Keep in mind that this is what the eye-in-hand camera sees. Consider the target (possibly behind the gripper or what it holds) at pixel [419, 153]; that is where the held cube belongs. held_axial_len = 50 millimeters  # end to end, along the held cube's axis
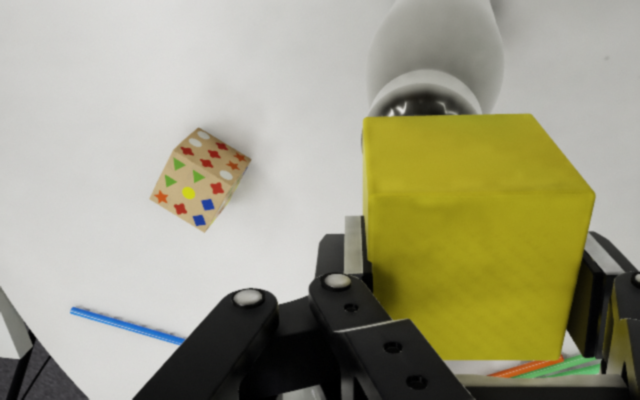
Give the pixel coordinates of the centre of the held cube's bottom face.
[441, 188]
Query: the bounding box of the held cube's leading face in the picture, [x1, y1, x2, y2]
[362, 111, 532, 254]
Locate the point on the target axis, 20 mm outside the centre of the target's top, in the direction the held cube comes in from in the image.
[415, 177]
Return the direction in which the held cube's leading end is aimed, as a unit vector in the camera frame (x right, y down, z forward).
[0.04, -0.48, 0.88]
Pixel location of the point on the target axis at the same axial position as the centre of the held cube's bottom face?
[416, 174]
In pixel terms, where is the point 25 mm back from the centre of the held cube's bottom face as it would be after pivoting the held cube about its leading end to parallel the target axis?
[439, 226]
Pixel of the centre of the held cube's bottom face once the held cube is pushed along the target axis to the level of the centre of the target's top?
[443, 166]
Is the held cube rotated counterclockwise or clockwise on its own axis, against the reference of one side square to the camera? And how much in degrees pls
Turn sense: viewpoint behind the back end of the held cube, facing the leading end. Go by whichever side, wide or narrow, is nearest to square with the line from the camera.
18.7 degrees clockwise
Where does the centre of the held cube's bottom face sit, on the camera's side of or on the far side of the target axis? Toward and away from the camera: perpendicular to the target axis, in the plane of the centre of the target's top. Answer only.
far side
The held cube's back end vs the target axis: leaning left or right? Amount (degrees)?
9.9 degrees right
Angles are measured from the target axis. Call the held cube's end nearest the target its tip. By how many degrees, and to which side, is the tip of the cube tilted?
9.9° to the left
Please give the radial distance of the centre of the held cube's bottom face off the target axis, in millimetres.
9.0
